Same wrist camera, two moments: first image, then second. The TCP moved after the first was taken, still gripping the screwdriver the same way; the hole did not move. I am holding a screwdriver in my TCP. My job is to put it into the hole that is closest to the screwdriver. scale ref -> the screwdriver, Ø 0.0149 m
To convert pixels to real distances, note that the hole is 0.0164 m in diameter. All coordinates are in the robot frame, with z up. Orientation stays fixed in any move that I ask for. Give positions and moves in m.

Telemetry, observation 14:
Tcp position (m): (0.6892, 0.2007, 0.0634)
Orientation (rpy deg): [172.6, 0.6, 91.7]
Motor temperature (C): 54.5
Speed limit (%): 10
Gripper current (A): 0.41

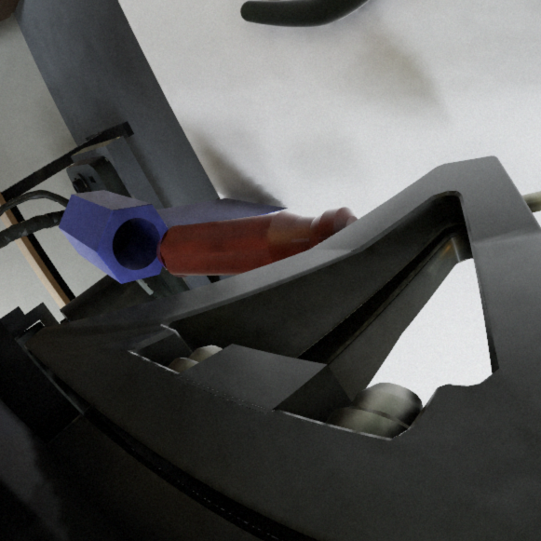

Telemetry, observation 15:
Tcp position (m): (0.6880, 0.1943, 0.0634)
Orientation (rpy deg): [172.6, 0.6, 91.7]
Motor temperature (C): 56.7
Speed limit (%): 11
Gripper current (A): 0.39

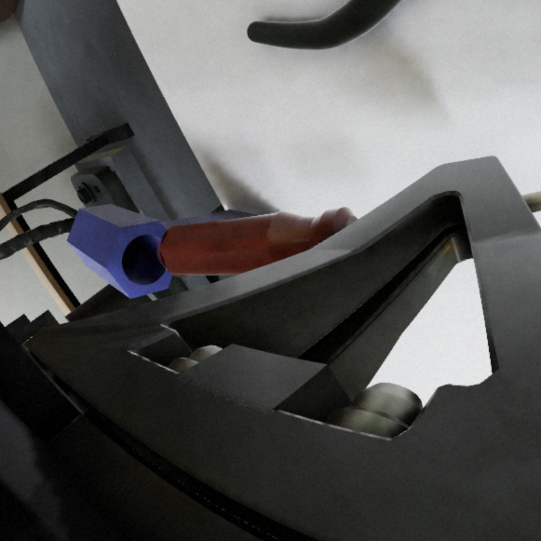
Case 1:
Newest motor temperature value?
56.7 C
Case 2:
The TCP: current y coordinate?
0.1943
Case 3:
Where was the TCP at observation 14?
(0.6892, 0.2007, 0.0634)
